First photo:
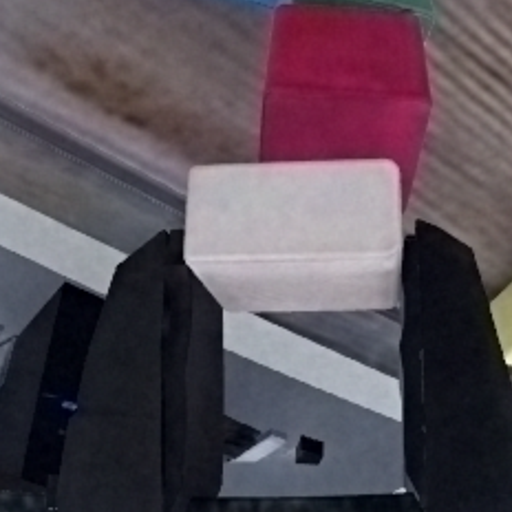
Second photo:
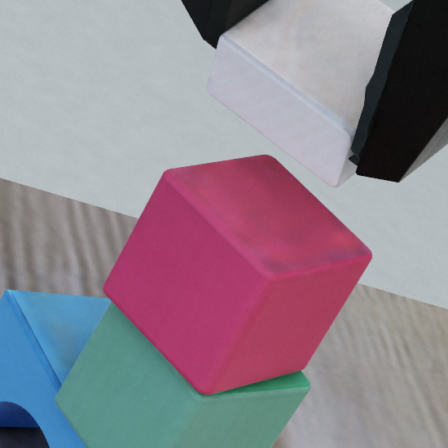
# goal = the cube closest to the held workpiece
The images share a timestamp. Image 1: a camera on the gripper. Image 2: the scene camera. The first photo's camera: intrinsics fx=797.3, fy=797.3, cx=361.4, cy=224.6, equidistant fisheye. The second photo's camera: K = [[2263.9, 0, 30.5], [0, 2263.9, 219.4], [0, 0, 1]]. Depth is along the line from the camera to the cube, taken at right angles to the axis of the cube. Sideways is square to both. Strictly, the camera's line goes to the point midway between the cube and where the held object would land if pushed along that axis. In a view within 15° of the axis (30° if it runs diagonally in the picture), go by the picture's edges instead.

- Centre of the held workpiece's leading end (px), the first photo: [301, 197]
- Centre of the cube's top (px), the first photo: [340, 160]
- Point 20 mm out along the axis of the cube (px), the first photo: [342, 241]
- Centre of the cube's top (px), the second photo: [272, 210]
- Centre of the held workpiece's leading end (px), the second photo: [320, 101]
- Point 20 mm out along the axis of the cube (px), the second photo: [325, 122]
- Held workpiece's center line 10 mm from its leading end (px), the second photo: [332, 63]
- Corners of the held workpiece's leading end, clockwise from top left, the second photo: [202, 92], [306, 15], [436, 111], [335, 194]
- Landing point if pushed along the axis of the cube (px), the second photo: [273, 179]
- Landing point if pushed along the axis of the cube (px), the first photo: [303, 125]
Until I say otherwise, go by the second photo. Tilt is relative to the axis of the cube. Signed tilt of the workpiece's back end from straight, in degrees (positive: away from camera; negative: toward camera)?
-22°
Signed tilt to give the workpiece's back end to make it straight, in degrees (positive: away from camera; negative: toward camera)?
+22°
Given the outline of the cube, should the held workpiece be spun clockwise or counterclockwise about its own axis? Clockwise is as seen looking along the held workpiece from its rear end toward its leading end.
Clockwise
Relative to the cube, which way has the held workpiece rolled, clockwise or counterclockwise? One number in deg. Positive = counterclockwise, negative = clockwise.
10
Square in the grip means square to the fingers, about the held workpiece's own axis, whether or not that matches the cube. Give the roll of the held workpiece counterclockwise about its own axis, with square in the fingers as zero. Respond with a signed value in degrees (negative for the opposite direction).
1
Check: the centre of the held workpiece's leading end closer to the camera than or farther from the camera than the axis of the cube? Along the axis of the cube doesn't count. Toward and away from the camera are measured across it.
Farther
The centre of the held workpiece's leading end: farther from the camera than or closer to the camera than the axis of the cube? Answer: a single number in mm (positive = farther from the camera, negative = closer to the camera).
10.3
